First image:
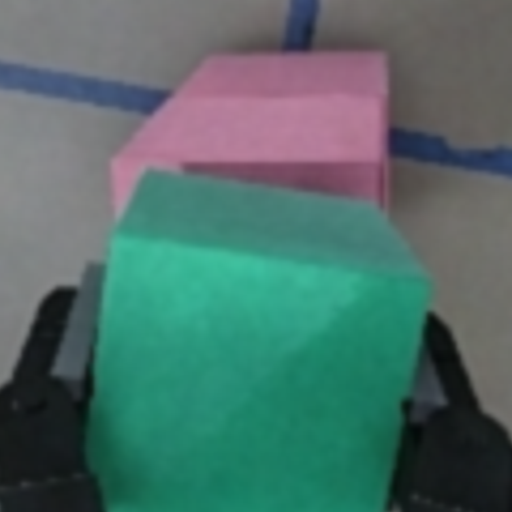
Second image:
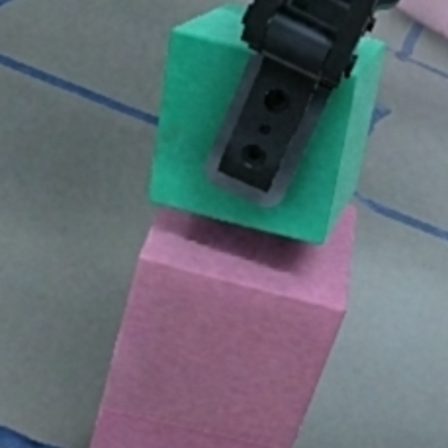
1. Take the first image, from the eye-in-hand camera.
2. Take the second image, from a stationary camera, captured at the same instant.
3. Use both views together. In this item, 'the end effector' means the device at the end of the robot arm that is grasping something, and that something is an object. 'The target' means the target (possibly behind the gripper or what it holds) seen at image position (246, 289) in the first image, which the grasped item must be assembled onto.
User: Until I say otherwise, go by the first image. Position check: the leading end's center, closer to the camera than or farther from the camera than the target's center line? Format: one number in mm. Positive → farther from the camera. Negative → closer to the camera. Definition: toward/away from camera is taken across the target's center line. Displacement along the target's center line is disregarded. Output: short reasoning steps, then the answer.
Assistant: The first image: leading end at (240, 300), target at (246, 289)
The second image: leading end at (259, 195), target at (259, 228)
Let g be the gap along the axis, d the offset away from the first image's camera, and s the offset to the right in the first image
s ≈ -0.4 mm
In the first image it looks 2.5 mm out along the axis: 0.46 g + 0.89 d = 2.5
In the second image it looks 9.2 mm out along the axis: 0.83 g - 0.15 d + 0.54 s = 9.2
Solving: g = 10.8 mm, d = -2.8 mm
Answer: -2.8
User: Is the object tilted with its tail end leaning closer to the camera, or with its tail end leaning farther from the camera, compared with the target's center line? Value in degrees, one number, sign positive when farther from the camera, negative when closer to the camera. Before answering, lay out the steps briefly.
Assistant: Leading end at (240, 300)
30 mm back along its center line: (243, 360)
If it were straight, that would be at (216, 379)
The difference has a component of 24.2 px closer to the camera
At about 4.98 px/mm, that's 24.2 / 4.98 = 4.9 mm
Its tail end leans asin(4.9 / 30) = 9° that way, so its leading end points farther from the camera
Answer: -9
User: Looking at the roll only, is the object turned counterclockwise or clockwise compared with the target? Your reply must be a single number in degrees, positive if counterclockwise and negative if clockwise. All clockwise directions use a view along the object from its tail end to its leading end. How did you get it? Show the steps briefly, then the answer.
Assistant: Across its leading end, its midline runs from (126, 282) to (355, 318)
Matched to the target, that would run from (125, 303) to (357, 297)
So it's rolled about 11° clockwise
Answer: -11
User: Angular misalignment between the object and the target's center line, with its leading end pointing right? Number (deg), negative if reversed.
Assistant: -7
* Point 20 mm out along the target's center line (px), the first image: (232, 334)
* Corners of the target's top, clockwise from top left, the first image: (108, 159), (382, 161), (379, 415), (129, 399)
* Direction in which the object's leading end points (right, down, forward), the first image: [0.04, -0.18, 0.98]
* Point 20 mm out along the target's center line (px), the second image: (277, 173)
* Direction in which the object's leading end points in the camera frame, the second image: [-0.23, 0.91, 0.33]
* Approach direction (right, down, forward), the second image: [-0.36, 0.82, 0.45]
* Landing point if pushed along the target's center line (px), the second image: (250, 224)
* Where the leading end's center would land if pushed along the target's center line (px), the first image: (247, 277)
